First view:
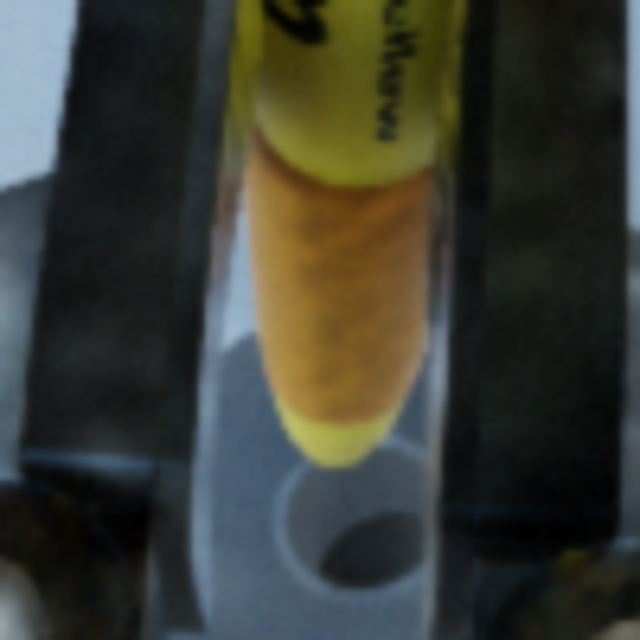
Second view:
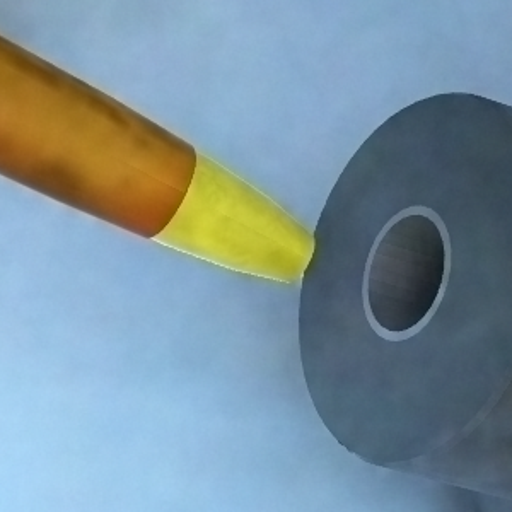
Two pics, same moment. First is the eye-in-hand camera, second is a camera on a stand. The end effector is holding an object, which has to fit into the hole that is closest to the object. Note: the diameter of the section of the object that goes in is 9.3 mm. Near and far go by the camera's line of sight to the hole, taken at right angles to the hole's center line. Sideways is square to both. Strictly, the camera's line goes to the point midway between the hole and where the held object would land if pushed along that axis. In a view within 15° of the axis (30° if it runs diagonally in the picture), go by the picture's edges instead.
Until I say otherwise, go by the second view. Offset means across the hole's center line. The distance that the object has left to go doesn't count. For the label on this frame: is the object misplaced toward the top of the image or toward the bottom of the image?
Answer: Bottom
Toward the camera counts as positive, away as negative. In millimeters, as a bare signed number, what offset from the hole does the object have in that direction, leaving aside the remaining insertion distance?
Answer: -0.7
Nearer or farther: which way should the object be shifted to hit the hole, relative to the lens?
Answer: Nearer
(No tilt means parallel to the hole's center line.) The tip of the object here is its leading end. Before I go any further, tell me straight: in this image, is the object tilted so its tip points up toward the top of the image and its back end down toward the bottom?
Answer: No
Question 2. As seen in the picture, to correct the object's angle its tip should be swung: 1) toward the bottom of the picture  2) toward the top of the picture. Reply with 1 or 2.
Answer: 2
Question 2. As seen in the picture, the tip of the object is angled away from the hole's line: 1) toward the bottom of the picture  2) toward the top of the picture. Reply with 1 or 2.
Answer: 1
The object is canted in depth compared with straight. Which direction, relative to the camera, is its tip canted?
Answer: Toward the camera
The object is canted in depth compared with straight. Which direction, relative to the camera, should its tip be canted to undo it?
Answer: Away from the camera
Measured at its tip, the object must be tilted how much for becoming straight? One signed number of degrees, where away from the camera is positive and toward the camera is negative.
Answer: +7°
